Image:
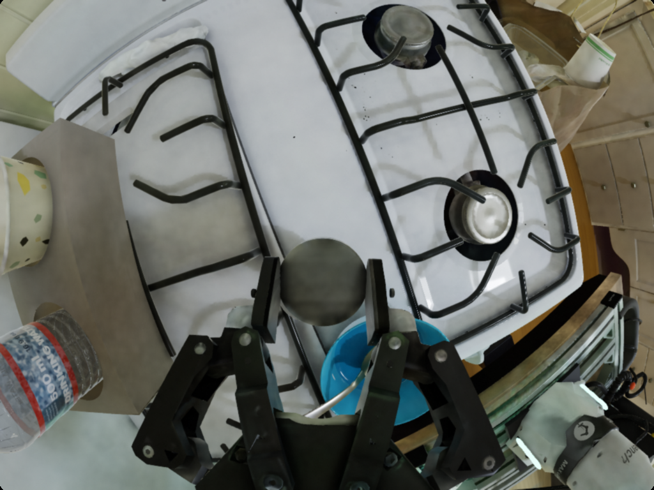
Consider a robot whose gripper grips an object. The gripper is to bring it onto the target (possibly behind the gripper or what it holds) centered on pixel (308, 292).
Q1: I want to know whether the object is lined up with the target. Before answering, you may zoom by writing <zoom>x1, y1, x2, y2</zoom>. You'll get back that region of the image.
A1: <zoom>260, 190, 420, 350</zoom>
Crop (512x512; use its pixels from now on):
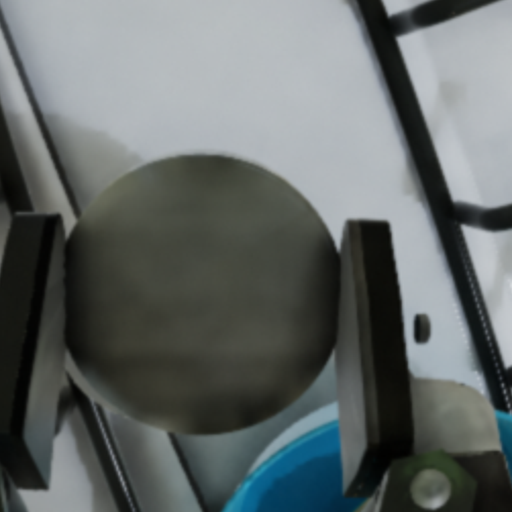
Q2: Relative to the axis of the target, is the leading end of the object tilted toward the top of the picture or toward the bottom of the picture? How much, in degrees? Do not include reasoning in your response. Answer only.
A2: 1 degree down
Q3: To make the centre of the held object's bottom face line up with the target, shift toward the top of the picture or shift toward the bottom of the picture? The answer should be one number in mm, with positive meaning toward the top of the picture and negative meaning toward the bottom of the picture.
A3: -12
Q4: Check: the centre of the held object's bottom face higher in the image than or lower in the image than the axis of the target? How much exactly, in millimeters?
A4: 12 mm higher
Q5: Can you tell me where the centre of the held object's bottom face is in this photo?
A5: (200, 282)
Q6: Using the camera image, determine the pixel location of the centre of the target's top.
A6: (155, 328)
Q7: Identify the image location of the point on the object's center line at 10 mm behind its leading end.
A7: (200, 295)
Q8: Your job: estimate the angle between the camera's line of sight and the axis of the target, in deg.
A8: 16
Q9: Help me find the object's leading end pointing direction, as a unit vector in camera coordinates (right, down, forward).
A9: [-0.01, -0.09, 1.00]
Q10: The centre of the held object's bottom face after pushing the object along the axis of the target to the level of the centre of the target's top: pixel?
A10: (201, 265)
